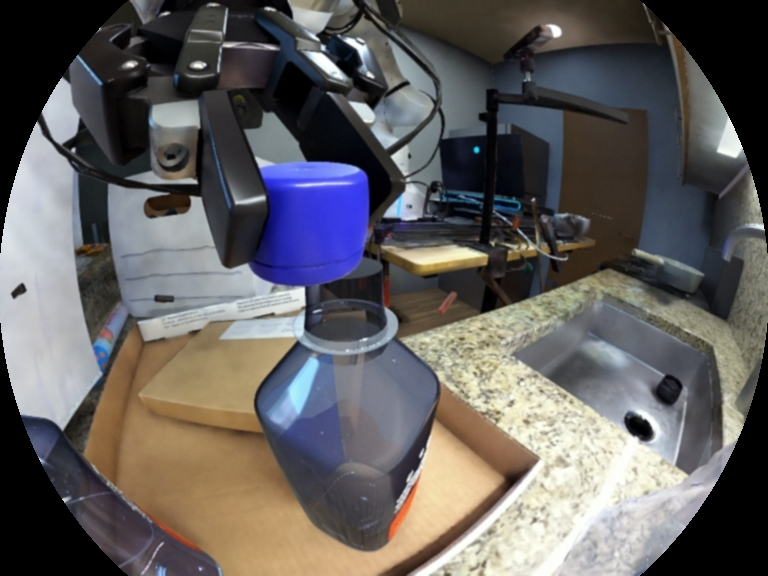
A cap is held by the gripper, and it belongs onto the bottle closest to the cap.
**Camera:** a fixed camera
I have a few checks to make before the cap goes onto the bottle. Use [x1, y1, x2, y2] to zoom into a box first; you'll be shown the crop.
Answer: [150, 80, 470, 400]
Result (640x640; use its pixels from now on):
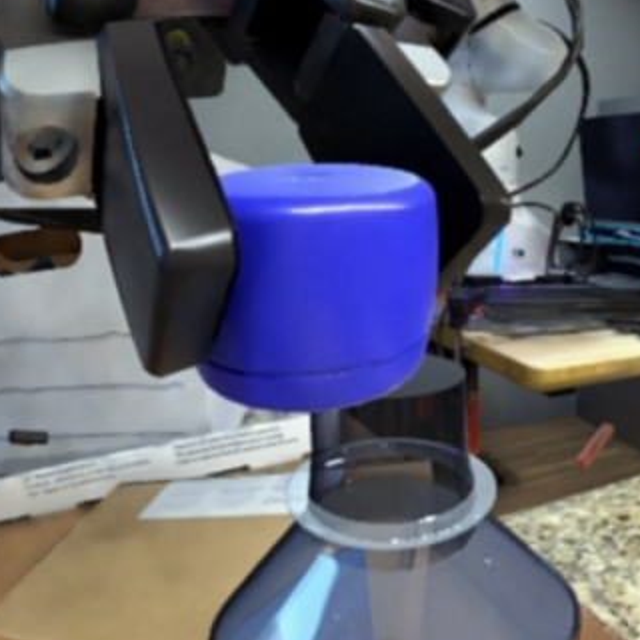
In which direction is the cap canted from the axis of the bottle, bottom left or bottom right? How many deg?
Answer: 1° left
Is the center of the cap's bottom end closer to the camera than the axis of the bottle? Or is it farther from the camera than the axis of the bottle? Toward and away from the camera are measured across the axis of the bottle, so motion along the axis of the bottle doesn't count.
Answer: Closer
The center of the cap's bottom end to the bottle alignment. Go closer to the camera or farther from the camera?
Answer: Farther
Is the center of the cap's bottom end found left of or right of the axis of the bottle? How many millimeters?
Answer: 10.3 mm left
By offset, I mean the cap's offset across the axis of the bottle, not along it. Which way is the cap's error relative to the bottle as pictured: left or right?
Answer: Left
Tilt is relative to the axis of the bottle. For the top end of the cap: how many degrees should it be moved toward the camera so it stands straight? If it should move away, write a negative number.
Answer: -12°
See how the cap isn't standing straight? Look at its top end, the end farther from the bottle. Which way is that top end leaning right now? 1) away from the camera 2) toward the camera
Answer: 2
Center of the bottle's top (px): (387, 371)
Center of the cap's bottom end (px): (310, 351)
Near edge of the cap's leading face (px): (303, 416)
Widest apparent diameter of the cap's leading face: 230 px
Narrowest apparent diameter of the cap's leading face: 107 px
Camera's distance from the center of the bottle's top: 7.7 cm
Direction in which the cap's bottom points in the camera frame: [-0.09, 0.83, 0.55]
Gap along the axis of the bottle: 5.3 mm
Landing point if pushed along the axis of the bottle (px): (312, 391)
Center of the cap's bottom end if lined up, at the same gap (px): (386, 334)
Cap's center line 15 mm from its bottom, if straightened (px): (305, 232)
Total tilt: 12°
